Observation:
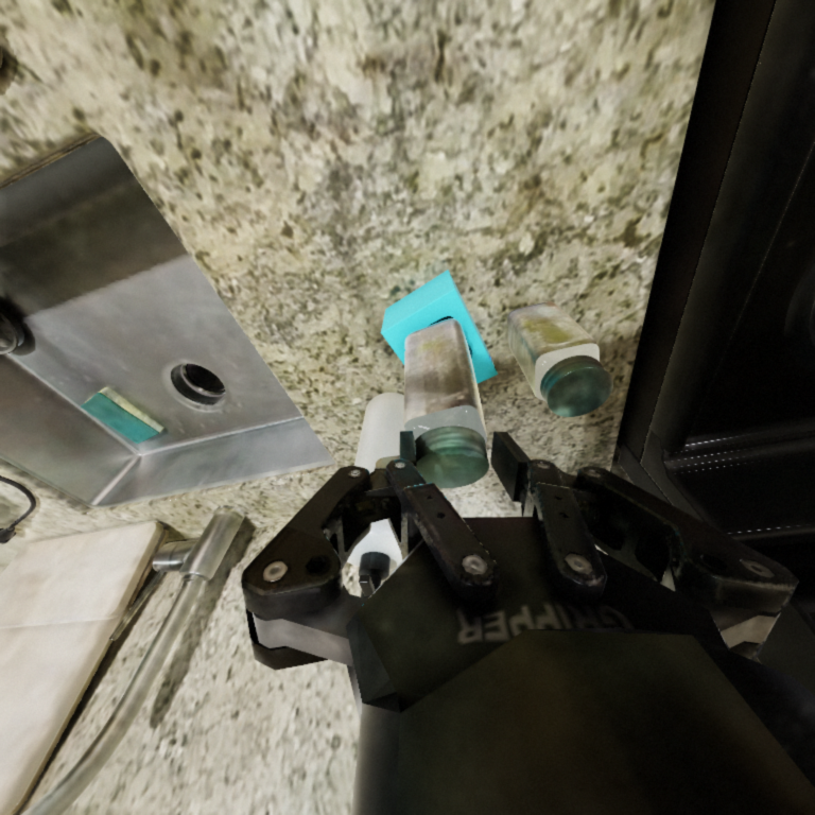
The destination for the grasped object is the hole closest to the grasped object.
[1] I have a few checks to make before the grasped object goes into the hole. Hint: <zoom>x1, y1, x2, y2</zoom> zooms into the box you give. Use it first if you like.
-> <zoom>330, 240, 620, 530</zoom>
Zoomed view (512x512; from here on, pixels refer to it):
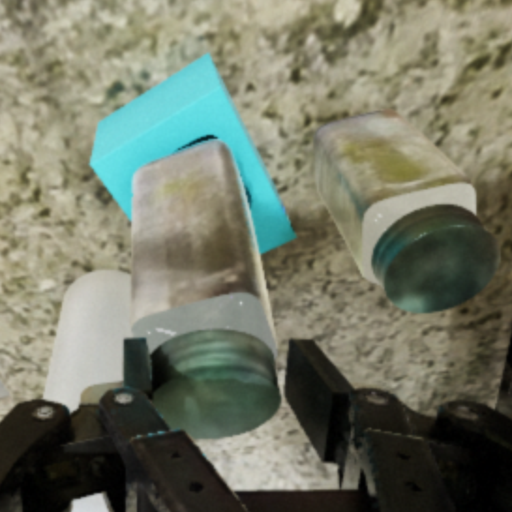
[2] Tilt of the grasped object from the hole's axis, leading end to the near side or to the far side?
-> Near side
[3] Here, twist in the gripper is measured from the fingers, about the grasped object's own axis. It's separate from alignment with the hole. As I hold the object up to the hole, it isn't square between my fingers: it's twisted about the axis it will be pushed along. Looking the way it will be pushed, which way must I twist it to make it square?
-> Clockwise
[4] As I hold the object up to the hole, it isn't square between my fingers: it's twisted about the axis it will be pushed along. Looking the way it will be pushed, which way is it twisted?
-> Counterclockwise
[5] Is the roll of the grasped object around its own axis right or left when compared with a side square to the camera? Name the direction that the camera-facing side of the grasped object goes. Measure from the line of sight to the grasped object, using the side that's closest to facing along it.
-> Left
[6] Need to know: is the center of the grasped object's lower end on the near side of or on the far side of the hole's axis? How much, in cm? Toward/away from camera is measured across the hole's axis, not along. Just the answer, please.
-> Near side, 0.62 cm
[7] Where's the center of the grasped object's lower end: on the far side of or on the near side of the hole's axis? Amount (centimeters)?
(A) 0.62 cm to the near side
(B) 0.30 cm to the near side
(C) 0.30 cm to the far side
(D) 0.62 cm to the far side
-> A
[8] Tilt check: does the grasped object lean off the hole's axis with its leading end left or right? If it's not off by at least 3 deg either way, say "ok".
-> ok
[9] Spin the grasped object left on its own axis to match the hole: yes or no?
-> Yes
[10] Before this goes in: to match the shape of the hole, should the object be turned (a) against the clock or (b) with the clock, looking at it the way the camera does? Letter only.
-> a
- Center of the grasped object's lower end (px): (191, 189)
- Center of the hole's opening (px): (192, 194)
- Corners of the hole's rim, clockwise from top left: (124, 179), (215, 127), (259, 208), (173, 250)
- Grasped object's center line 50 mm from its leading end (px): (201, 263)
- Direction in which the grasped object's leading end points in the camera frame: [-0.01, -0.74, 0.67]
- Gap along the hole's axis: 0.58 cm
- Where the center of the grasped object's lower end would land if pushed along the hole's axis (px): (190, 183)
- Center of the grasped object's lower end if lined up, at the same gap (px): (193, 200)
